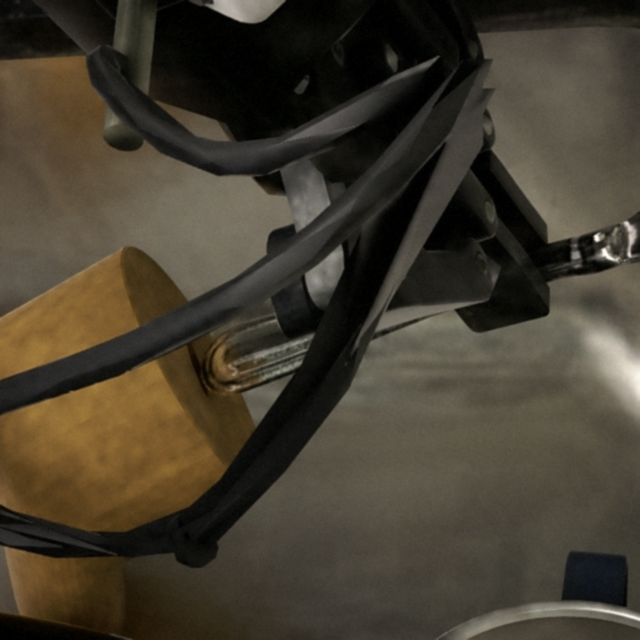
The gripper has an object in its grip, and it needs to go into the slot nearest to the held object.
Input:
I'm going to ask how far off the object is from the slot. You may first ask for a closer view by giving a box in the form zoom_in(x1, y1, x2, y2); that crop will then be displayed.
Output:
zoom_in(160, 260, 350, 450)
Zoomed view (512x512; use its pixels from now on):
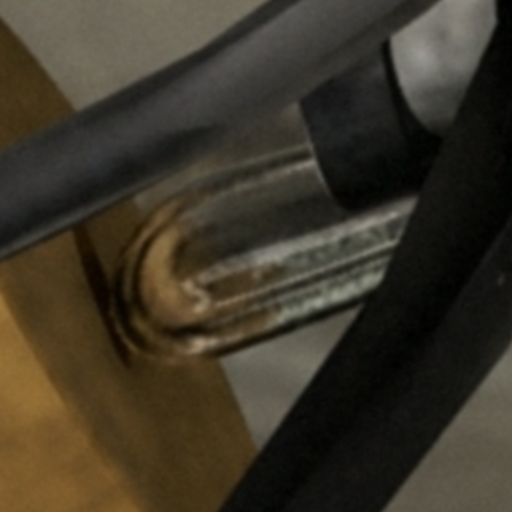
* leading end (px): (115, 291)
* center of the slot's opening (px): (98, 284)
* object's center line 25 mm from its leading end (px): (331, 226)
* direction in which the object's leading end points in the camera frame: [-0.87, 0.27, 0.42]
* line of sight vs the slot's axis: 78°
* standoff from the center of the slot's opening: 1.7 mm
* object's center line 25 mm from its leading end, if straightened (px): (332, 170)
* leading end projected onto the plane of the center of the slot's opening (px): (100, 300)
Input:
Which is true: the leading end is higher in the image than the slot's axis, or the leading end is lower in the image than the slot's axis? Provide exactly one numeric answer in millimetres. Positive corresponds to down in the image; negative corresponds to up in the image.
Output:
1.4
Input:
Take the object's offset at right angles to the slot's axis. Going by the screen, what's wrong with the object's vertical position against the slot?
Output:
It's low
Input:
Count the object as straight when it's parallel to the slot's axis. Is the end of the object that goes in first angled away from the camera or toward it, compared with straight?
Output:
away
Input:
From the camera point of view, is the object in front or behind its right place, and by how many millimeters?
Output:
In front, 3.1 mm
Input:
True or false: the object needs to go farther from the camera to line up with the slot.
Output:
True
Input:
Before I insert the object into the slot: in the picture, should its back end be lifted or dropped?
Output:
Lifted
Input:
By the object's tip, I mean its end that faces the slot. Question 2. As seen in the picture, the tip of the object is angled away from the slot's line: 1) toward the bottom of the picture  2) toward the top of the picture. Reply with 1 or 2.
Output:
2
